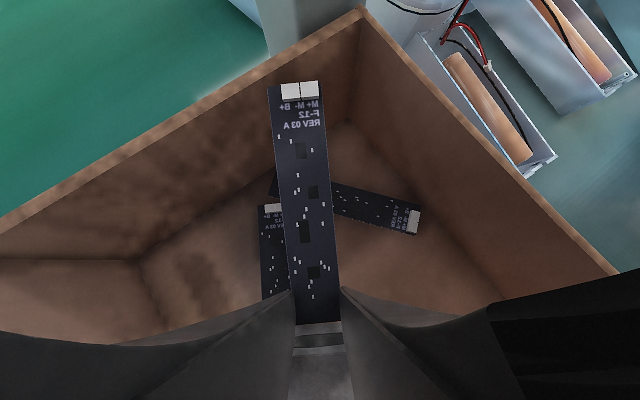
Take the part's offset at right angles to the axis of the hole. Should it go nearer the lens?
Yes
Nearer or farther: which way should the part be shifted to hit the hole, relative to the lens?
Nearer
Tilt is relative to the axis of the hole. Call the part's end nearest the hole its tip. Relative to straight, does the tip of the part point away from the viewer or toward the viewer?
away
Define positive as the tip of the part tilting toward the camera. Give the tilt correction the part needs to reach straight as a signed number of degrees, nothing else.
3
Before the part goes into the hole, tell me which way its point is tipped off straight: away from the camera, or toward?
Away
